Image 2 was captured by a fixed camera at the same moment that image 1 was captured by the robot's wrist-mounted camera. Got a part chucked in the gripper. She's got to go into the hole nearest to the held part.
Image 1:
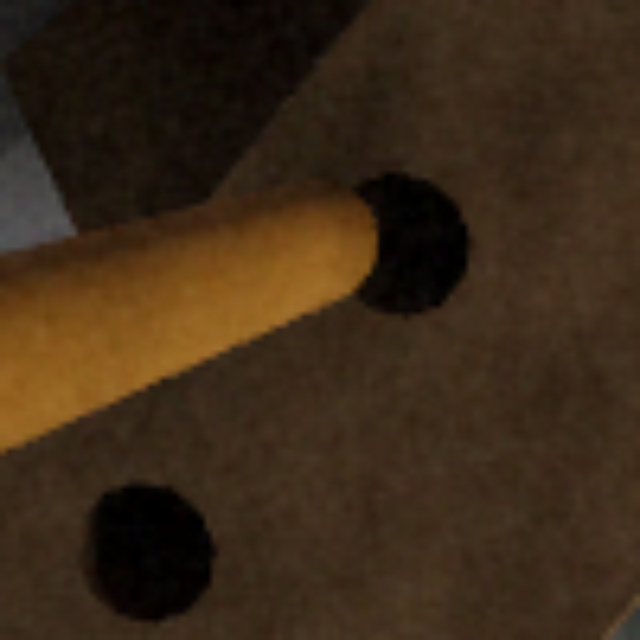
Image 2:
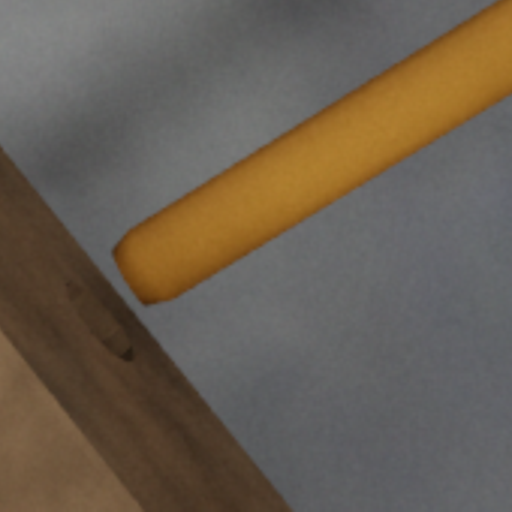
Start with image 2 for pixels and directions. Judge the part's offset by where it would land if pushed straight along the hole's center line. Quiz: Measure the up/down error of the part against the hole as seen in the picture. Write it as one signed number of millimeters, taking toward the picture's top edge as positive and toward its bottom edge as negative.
+1.1 mm
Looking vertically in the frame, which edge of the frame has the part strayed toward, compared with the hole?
The top edge
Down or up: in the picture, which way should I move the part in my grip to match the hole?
down
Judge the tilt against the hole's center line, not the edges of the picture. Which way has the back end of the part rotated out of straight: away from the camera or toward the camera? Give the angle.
Away from the camera, 5°
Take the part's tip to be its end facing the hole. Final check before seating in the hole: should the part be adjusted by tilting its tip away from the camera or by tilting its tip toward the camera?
It should be adjusted by tilting its tip 5° away from the camera.
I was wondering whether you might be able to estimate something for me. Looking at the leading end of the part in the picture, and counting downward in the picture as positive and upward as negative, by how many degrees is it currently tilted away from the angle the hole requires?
-9°
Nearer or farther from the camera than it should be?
farther
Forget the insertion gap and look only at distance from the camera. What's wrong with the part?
Too far from the camera.
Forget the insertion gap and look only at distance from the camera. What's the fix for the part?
Move it toward the camera.
